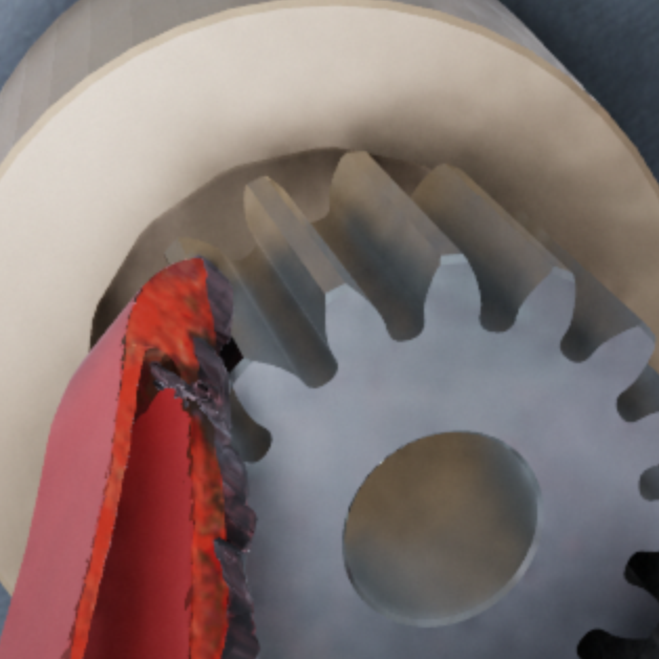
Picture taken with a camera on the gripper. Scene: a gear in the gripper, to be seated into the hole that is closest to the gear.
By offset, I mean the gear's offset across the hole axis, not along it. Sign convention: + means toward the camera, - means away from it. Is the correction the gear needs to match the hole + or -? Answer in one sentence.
The correction is -.
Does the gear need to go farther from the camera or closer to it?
Farther from the camera, by 3.0 mm.
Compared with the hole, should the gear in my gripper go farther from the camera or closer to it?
It should go farther from the camera.
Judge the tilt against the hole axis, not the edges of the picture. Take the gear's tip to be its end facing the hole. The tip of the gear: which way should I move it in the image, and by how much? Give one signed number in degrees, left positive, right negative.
-8°
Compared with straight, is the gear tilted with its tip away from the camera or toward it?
It's tilted with its tip toward the camera.
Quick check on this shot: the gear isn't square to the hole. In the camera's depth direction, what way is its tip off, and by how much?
Toward the camera, 3°
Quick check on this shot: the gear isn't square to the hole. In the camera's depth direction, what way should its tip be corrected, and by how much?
Away from the camera, 3°
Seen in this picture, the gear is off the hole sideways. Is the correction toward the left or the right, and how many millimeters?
Toward the left, 2.0 mm
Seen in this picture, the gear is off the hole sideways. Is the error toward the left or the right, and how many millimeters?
Toward the right, 2.0 mm
